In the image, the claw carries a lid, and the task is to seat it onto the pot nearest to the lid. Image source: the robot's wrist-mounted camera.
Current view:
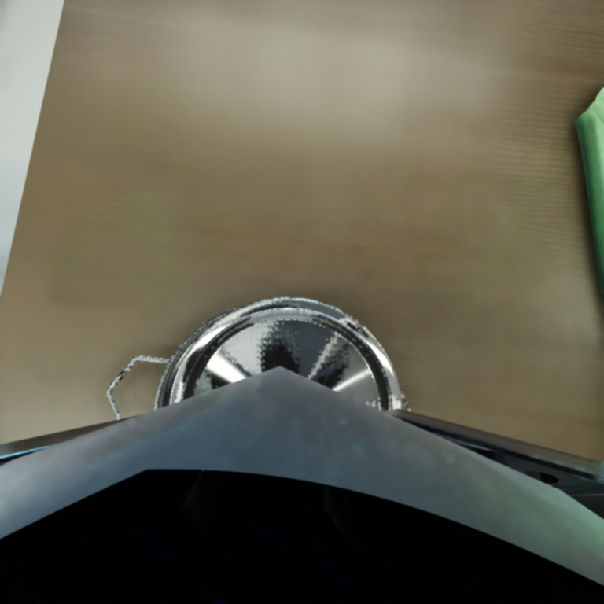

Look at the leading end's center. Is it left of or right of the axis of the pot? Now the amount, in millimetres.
Right, 9.7 mm
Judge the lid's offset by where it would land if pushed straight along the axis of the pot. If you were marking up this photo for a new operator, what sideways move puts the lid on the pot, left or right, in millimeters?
Left, 9.7 mm
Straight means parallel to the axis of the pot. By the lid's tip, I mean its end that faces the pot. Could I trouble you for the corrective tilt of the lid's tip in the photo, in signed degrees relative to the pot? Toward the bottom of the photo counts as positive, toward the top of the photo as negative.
+12°
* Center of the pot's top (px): [265, 411]
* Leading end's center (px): [287, 412]
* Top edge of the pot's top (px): [266, 302]
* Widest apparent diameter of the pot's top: 228 px
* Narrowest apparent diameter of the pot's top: 219 px
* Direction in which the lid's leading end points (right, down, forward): [-0.06, -0.05, 1.00]
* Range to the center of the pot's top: 19.0 cm
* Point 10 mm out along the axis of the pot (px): [264, 414]
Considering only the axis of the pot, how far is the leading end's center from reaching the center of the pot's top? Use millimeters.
Hard to tell when looking along the axis: probably 6 to 26 mm. A look from the side would help.
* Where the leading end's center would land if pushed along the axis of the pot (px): [286, 409]
